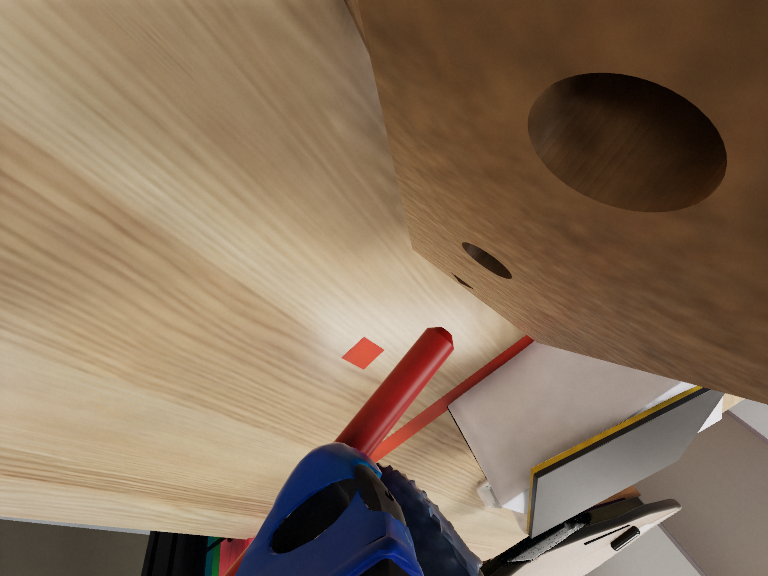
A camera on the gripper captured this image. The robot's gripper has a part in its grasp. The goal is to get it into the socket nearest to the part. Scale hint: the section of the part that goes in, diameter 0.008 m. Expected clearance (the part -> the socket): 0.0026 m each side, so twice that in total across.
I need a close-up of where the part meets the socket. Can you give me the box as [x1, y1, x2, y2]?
[300, 230, 550, 480]
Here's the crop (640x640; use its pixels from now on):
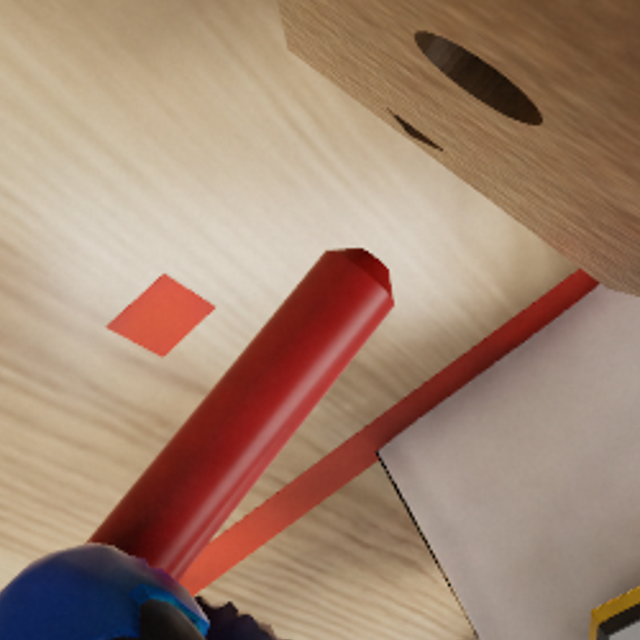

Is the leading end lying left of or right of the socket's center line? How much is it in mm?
Right, 2.7 mm

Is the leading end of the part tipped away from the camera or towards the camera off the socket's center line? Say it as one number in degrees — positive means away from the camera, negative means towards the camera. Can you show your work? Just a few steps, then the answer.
If it were straight, the part would be seen about 91° from end-on
It's seen about 77° from end-on
Its tail end leans 91 - 77 = 14° towards the camera, so its leading end points away from the camera
So: 14

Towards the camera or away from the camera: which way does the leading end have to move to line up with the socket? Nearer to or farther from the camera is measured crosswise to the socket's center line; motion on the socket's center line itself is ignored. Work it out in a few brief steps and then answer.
Leading end at (373, 260), socket at (476, 78)
Gap along the axis ≈ 17.9 mm
Pushed straight in, it lands at (492, 108)
Its miss has a component of 14.9 px away from the camera
Scale that way ≈ 2.47 px/mm
Offset = 14.9 / 2.47 = 6.0 mm
So: Towards
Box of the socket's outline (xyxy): [413, 31, 542, 125]
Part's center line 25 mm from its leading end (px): (197, 479)
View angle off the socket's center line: 77°
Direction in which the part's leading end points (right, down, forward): [0.65, -0.73, 0.21]
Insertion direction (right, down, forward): [0.61, -0.79, -0.02]
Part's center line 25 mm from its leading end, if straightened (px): (208, 471)
